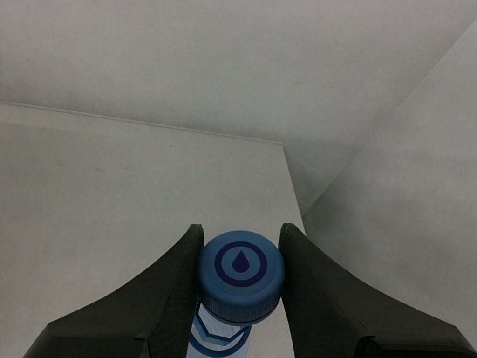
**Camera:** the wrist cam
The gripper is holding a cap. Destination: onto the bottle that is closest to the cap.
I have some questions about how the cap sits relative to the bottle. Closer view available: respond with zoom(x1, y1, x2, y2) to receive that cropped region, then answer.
zoom(150, 178, 330, 358)
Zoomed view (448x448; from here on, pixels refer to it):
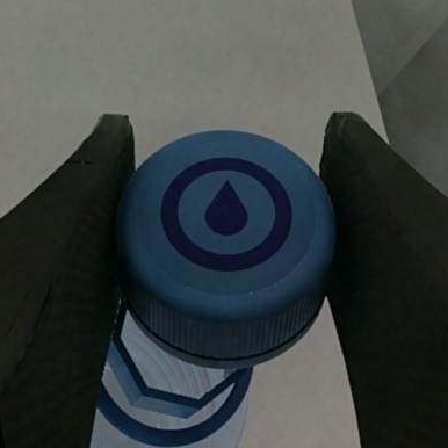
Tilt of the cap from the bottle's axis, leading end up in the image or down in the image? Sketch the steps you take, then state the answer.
Leading end at (223, 261)
10 mm back along its center line: (225, 223)
If it were straight, that would be at (244, 238)
The difference has a component of 13.9 px up in the image
At about 7.01 px/mm, that's 13.9 / 7.01 = 2.0 mm
Its tail end leans asin(2.0 / 10) = 12° that way, so its leading end points down in the image
So: down
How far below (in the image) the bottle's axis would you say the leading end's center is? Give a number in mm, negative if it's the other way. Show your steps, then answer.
Leading end at (223, 261), bottle at (184, 324)
Gap along the axis ≈ 22.9 mm
Pushed straight on, it lands at (186, 304)
Its miss has a component of 20.1 px up in the image
Scale that way ≈ 6.11 px/mm
Offset = 20.1 / 6.11 = 3.3 mm
So: -3.3
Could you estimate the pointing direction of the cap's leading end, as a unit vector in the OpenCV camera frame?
[-0.02, 0.77, 0.63]
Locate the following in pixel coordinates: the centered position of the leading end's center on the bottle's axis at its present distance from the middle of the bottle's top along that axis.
(222, 284)
